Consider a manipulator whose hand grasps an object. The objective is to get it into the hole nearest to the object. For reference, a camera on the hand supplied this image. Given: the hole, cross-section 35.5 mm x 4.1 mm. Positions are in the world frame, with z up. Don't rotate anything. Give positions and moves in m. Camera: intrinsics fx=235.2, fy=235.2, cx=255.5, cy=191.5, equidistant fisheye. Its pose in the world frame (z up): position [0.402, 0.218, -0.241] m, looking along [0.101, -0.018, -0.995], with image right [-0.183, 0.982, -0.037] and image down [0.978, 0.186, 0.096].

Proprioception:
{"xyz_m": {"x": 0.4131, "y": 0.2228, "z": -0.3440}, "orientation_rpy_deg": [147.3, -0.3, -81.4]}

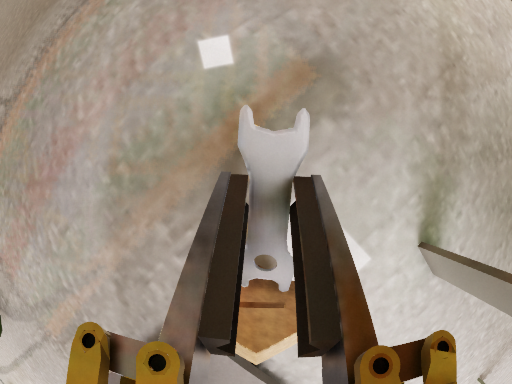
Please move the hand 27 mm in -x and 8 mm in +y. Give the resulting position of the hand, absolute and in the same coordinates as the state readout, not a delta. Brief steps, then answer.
Now at {"x": 0.4131, "y": 0.2228, "z": -0.3440}
Move by {"x": -0.0270, "y": 0.0080, "z": 0.0000}
x: 0.4131 - 0.0270 = 0.3861
y: 0.2228 + 0.0080 = 0.2308
z: -0.3440 + 0.0000 = -0.3440
Answer: {"x": 0.3861, "y": 0.2308, "z": -0.3440}
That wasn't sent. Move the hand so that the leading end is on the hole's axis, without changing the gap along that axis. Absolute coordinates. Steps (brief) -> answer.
Now at {"x": 0.4131, "y": 0.2228, "z": -0.3440}
Move by {"x": 0.0056, "y": -0.0023, "z": 0.0089}
x: 0.4131 + 0.0056 = 0.4187
y: 0.2228 - 0.0023 = 0.2205
z: -0.3440 + 0.0089 = -0.3351
Answer: {"x": 0.4187, "y": 0.2205, "z": -0.3351}
